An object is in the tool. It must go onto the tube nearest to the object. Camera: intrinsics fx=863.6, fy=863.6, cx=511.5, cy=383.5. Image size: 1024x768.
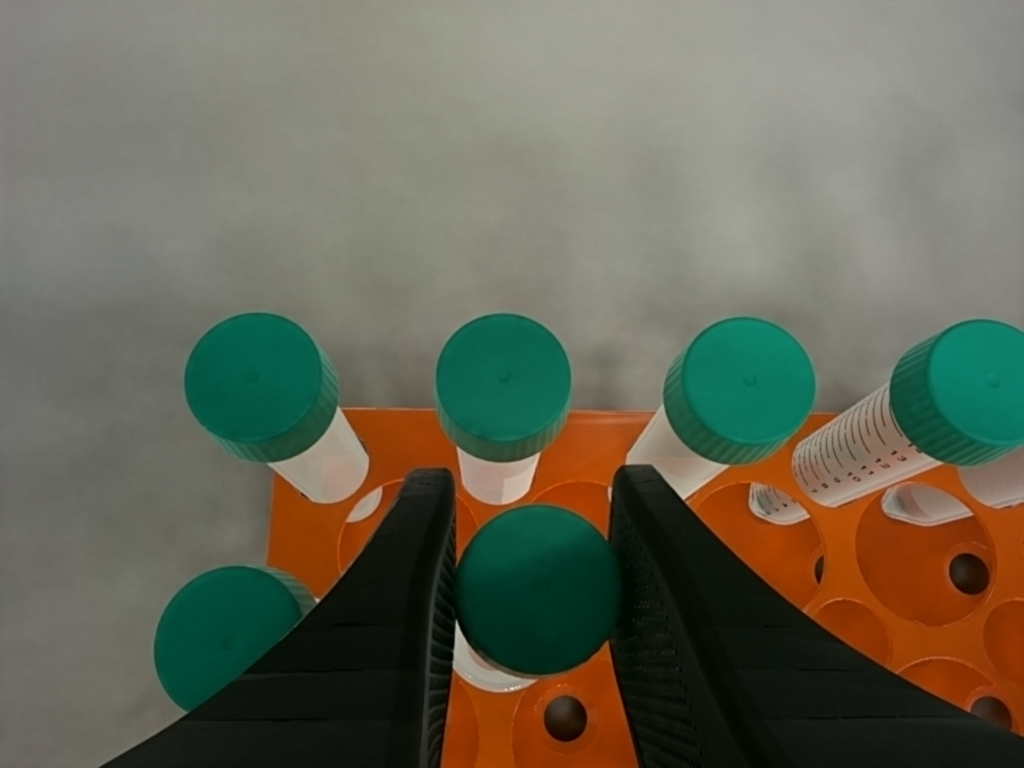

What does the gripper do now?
Shift the object 4.2 mm left and 4.2 mm down in the image. Then guide it straight on.
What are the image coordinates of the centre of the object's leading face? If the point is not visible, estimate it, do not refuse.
(534, 592)
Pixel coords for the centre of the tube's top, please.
(501, 627)
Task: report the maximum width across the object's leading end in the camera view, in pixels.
169 px
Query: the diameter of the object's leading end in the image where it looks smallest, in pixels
163 px
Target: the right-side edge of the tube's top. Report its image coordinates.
(563, 627)
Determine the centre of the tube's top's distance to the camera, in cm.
12.0 cm
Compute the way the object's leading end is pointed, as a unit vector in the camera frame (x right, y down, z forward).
[-0.02, 0.29, 0.96]
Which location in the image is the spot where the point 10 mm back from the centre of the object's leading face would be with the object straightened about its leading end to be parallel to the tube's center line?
(539, 587)
